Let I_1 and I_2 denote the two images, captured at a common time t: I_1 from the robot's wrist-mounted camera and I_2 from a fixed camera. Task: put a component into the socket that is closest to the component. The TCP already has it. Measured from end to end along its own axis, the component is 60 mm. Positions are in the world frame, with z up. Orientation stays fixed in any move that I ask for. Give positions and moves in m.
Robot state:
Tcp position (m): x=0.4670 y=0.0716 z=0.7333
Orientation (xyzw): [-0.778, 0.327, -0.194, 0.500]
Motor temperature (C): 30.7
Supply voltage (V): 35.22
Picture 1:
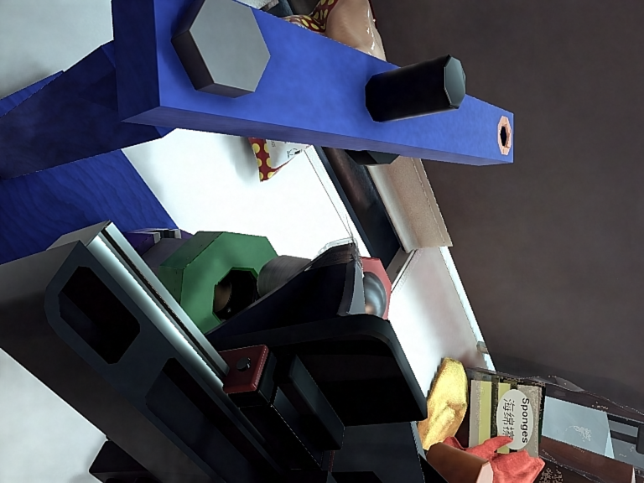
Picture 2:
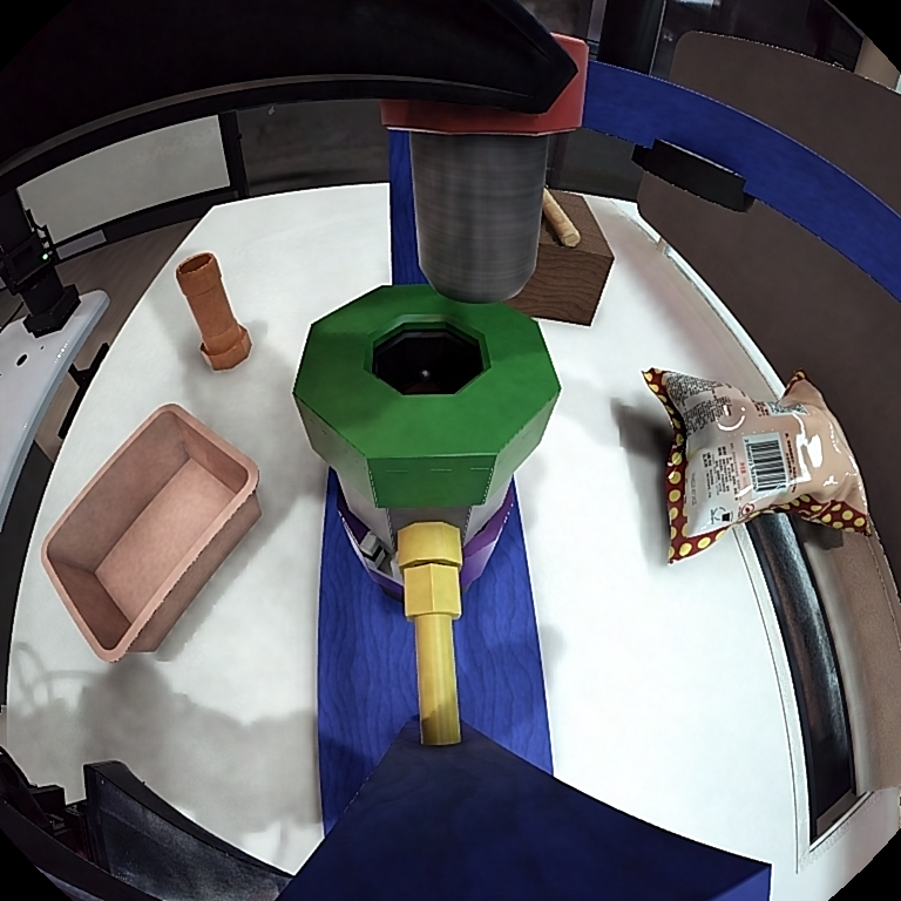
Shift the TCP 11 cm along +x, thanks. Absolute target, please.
x=0.5770 y=0.0716 z=0.7333

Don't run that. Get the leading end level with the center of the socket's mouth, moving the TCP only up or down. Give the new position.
x=0.4670 y=0.0716 z=0.7150
